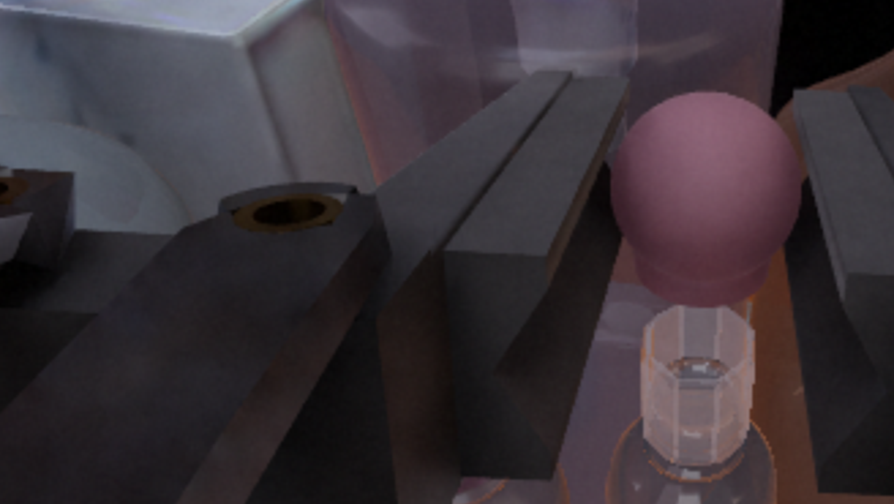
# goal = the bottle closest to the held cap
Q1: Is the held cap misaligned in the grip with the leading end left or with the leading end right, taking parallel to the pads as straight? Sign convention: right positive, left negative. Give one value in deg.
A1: 0
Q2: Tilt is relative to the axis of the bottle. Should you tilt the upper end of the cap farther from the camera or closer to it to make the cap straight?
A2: closer
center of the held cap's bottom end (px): (702, 263)
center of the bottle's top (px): (699, 340)
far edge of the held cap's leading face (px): (703, 223)
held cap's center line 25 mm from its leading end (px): (711, 107)
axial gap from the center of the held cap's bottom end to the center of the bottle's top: 16.5 mm
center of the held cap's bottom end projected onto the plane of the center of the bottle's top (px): (698, 340)
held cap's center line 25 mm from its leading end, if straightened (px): (708, 115)
